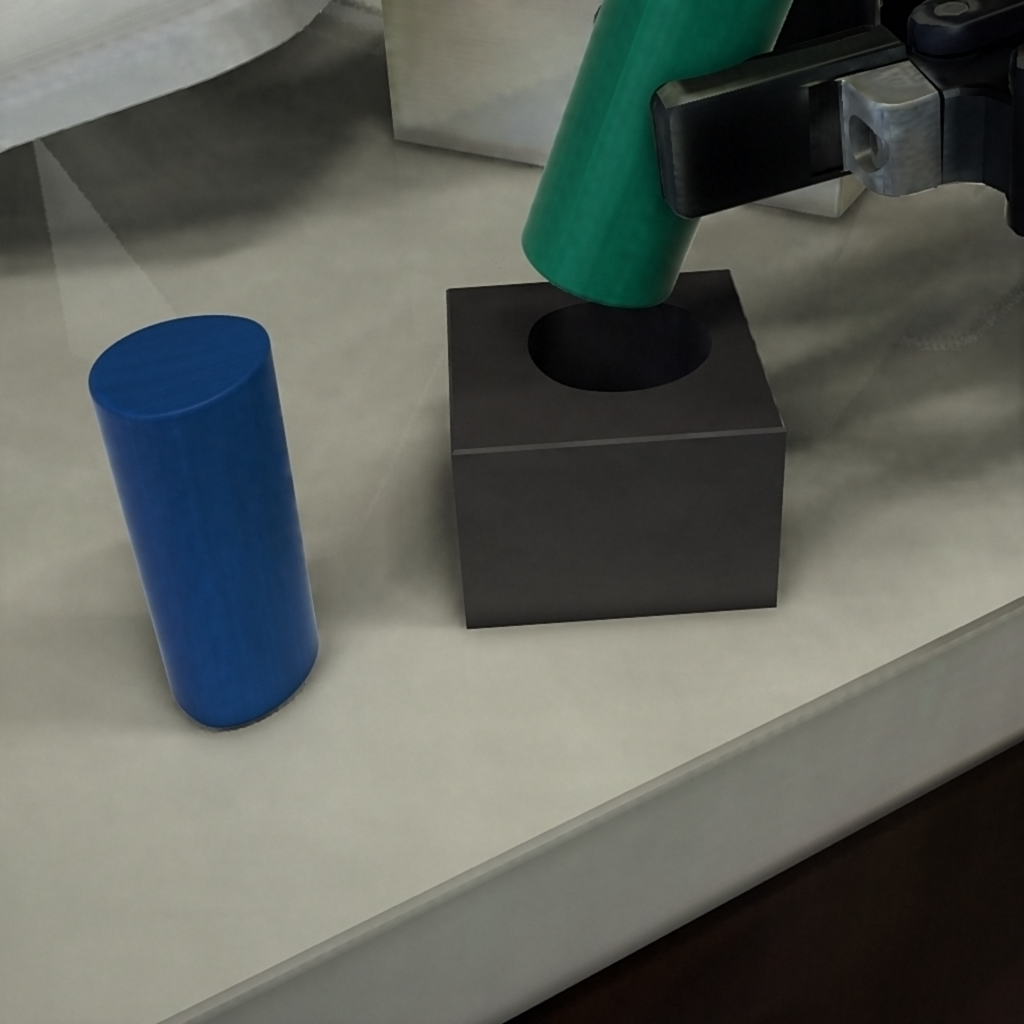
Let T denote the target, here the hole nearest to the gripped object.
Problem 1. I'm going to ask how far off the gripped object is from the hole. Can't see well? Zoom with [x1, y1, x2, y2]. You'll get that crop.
[250, 0, 880, 630]
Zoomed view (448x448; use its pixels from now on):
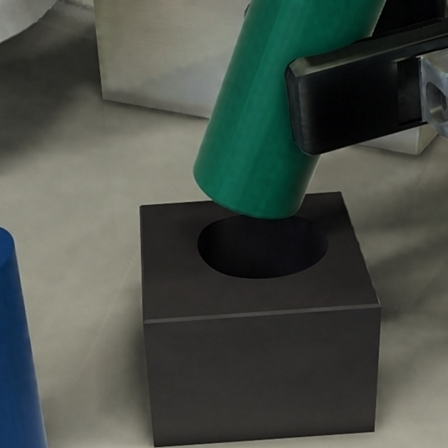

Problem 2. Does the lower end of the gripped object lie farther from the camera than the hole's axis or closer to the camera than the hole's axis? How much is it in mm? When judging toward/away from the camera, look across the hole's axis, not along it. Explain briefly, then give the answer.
Leading end at (244, 189), hole at (261, 243)
Gap along the axis ≈ 15.8 mm
Pushed straight in, it lands at (246, 247)
Its miss has a component of 3.1 px closer to the camera
Scale that way ≈ 2.02 px/mm
Offset = 3.1 / 2.02 = 1.5 mm
=> Closer, 1.5 mm

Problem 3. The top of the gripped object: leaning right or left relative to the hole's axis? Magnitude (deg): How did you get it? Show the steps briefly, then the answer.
Leading end at (244, 189)
30 mm back along its center line: (288, 73)
If it were straight, that would be at (241, 67)
The difference has a component of 46.9 px right
At about 4.49 px/mm, that's 46.9 / 4.49 = 10.4 mm
Its top leans asin(10.4 / 30) = 20° that way, so its leading end points left
=> Right, 20°
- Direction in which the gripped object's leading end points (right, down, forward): [-0.30, 0.77, 0.56]
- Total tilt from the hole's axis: 20°
